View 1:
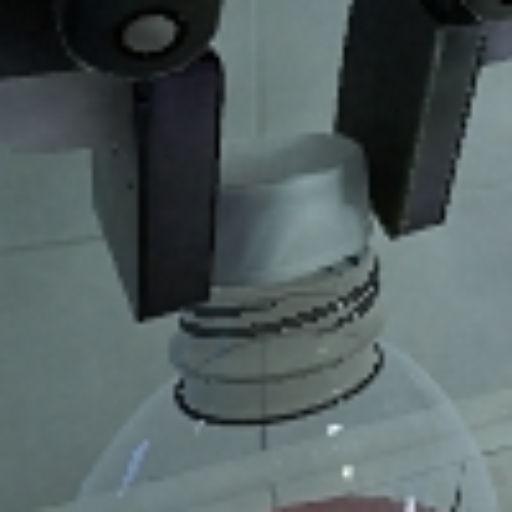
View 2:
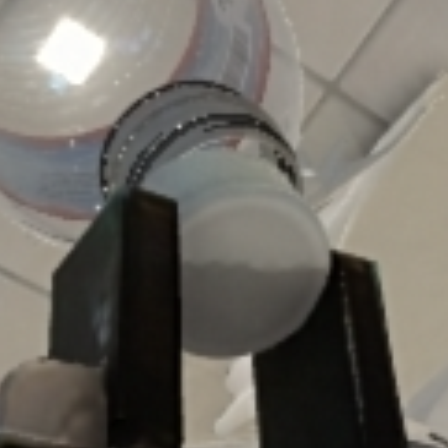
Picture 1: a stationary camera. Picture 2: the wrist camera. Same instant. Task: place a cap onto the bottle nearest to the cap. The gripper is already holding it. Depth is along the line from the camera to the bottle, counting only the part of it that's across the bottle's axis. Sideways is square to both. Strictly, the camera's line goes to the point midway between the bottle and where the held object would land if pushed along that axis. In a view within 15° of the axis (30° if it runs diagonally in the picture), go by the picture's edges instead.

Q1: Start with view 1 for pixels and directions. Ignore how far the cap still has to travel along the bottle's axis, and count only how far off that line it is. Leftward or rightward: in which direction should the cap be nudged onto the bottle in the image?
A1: Rightward

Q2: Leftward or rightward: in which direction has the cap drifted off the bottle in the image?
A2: Leftward

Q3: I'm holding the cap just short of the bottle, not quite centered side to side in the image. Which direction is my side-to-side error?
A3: Leftward.

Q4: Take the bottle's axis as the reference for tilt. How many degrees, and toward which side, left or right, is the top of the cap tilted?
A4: 4 degrees, left

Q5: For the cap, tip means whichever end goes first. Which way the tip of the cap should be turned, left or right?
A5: It should be turned to the left.

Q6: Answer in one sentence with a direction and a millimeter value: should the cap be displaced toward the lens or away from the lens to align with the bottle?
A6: It should be displaced 3.5 mm away from the lens.

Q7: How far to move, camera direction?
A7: 3.5 mm away from the camera.

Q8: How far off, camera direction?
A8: 3.5 mm too close to the camera.
